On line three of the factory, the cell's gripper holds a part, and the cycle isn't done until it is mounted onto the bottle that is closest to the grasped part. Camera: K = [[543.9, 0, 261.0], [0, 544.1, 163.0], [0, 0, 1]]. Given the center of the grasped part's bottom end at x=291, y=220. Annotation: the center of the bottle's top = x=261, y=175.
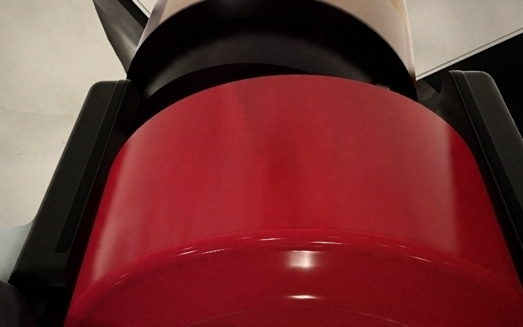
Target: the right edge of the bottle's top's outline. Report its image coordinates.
x=398, y=192
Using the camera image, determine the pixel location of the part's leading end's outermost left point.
x=108, y=211
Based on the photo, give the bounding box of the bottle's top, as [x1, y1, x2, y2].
[128, 63, 401, 254]
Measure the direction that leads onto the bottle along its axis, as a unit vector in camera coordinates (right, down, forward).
[0.11, -0.71, 0.69]
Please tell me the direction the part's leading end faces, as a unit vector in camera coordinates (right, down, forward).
[0.02, -0.72, 0.70]
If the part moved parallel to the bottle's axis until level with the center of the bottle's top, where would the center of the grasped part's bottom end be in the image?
x=295, y=165
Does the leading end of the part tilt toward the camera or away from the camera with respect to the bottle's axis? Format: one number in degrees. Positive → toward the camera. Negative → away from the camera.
0
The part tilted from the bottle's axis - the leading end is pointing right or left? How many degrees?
left, 5 deg
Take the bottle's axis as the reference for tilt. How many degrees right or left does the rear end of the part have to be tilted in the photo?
5° left.
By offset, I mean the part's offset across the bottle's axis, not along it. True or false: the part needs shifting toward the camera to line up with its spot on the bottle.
False
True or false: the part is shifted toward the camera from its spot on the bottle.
True
